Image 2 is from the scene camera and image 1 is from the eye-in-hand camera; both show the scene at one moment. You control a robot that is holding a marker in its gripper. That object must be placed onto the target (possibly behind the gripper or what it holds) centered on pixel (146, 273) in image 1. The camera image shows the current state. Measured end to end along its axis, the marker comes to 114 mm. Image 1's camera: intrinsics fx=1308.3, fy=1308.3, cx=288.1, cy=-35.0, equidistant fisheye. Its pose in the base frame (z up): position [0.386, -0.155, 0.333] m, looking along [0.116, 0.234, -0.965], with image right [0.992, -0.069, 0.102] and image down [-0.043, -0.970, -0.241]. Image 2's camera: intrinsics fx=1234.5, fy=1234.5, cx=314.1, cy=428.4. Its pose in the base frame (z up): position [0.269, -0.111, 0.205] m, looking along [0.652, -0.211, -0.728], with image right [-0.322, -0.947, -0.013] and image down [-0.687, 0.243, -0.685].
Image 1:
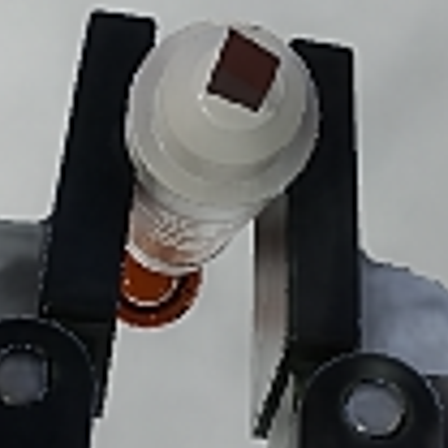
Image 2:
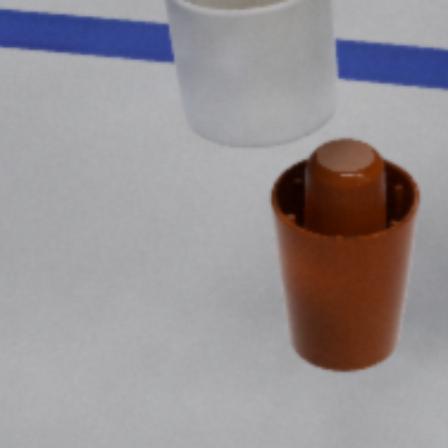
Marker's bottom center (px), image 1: [173, 217]
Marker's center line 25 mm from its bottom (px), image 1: [182, 199]
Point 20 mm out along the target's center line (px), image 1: [146, 272]
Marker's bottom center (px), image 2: [261, 106]
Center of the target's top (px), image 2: [345, 155]
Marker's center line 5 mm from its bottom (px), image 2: [256, 66]
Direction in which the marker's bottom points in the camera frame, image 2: [0.07, 0.70, 0.71]
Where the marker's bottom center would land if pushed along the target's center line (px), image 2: [263, 148]
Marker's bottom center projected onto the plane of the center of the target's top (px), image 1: [173, 219]
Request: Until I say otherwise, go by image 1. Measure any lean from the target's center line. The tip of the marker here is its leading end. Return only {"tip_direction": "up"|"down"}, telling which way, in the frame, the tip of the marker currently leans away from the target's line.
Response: {"tip_direction": "down"}
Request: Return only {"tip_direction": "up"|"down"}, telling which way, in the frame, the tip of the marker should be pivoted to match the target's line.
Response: {"tip_direction": "up"}
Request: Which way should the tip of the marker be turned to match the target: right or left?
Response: Right
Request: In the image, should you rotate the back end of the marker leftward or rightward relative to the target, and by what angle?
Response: Leftward, 2°
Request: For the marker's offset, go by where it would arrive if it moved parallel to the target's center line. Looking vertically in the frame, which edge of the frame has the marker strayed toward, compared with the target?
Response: The top edge
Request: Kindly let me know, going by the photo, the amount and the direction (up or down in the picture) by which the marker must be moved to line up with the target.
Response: Down, 8.9 mm
